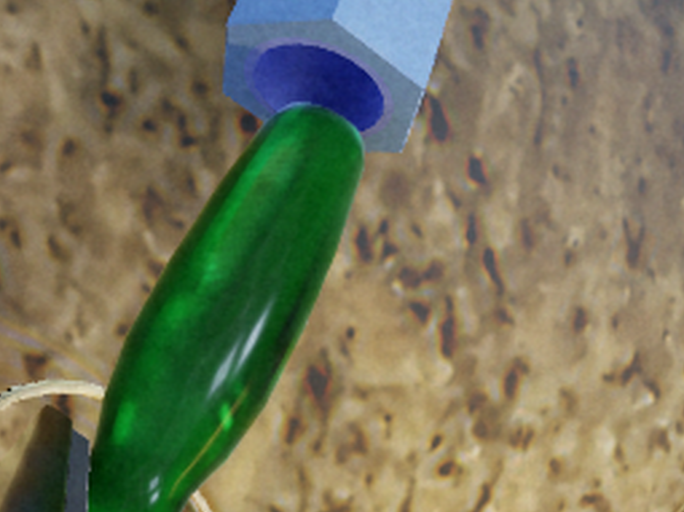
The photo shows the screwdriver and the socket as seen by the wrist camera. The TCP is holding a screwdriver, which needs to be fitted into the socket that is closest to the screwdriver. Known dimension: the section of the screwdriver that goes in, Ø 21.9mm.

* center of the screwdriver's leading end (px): (323, 127)
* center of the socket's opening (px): (317, 91)
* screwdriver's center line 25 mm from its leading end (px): (263, 243)
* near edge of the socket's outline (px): (332, 51)
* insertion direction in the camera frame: [0.34, -0.75, 0.57]
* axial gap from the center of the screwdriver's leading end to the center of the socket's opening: 6.3 mm
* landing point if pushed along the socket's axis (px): (334, 99)
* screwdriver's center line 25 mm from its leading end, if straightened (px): (276, 250)
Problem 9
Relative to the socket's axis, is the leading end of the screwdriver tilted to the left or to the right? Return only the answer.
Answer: right
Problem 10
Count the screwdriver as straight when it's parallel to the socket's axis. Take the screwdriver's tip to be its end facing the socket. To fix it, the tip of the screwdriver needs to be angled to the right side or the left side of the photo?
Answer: It needs to be angled to the left side.
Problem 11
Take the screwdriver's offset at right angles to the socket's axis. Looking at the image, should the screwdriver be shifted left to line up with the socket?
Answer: Yes
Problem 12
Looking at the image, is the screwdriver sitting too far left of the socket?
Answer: No
